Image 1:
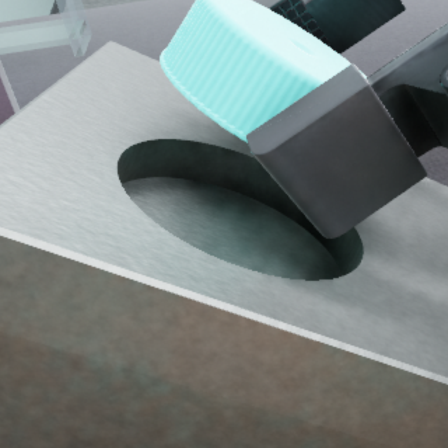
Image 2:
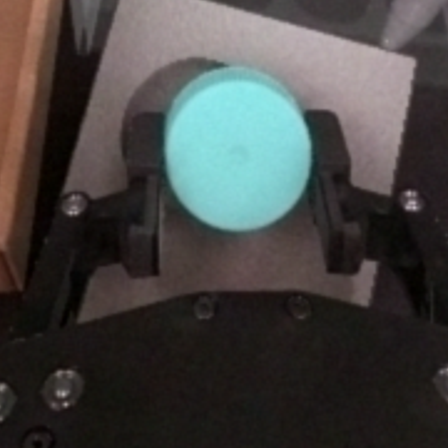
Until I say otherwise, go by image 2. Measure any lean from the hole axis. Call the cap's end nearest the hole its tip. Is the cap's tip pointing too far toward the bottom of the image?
No

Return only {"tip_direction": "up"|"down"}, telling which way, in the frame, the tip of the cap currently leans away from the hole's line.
{"tip_direction": "up"}

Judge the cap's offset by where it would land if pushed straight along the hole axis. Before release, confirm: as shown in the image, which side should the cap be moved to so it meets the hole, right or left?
Left

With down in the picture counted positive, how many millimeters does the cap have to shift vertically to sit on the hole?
1 mm

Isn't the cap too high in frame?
Yes

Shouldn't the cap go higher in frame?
No
